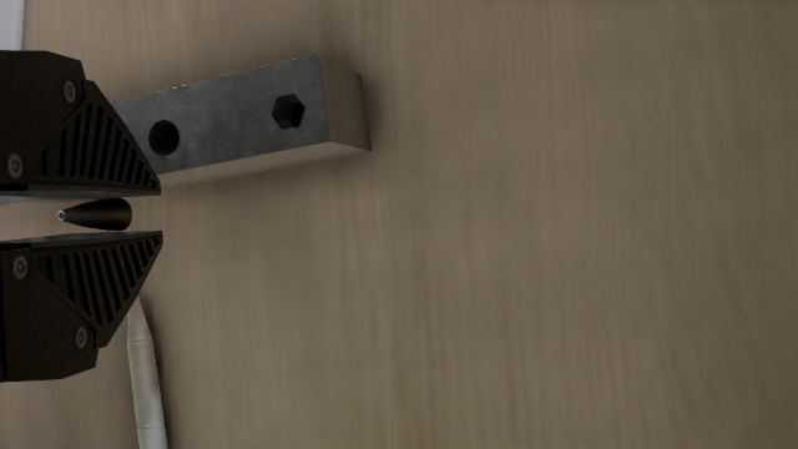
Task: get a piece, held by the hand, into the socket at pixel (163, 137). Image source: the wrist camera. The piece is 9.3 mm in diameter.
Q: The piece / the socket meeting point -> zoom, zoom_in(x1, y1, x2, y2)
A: zoom_in(0, 20, 340, 360)
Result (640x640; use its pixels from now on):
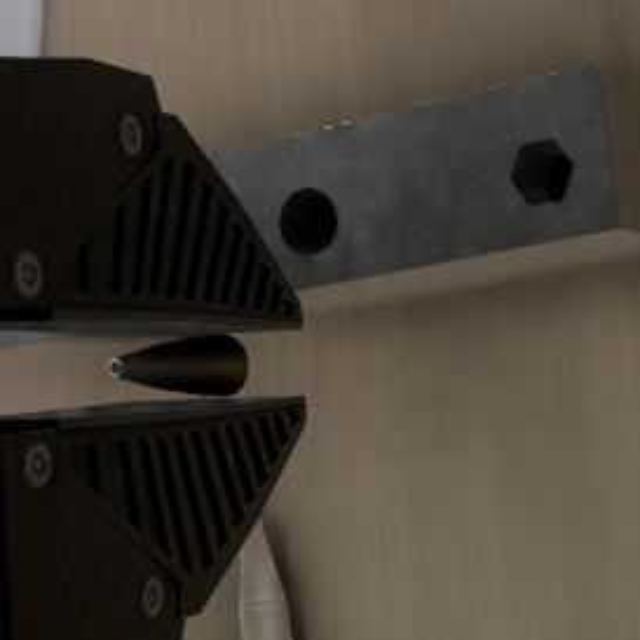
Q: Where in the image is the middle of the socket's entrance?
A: (307, 221)
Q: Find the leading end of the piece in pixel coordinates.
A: (225, 365)
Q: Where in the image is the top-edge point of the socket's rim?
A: (310, 187)
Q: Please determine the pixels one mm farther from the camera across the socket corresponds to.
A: 5.2
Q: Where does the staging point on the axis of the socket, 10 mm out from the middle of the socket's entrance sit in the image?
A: (267, 215)
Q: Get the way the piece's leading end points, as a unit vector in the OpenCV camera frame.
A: [0.40, -0.03, 0.92]
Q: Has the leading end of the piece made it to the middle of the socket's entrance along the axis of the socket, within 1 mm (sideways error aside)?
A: No
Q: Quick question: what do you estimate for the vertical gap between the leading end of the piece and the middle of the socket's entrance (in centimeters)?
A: 1.5 cm
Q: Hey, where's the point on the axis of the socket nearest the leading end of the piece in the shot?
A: (243, 211)
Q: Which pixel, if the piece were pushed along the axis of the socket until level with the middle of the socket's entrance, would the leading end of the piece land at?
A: (290, 365)
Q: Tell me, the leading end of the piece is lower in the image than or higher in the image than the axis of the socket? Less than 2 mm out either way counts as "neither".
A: Lower
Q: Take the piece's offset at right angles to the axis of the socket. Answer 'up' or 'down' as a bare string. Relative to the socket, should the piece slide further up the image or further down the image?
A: up
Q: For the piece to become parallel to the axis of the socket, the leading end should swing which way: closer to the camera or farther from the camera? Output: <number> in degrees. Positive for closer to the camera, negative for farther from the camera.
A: -5
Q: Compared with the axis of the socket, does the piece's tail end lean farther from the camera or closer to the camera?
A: Farther
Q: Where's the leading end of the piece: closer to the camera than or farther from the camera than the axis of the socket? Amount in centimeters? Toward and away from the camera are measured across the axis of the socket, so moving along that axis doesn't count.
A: Farther, 0.2 cm
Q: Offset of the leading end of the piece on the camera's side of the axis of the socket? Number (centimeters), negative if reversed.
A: -0.2
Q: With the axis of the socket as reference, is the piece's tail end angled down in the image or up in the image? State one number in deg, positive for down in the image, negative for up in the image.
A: 1
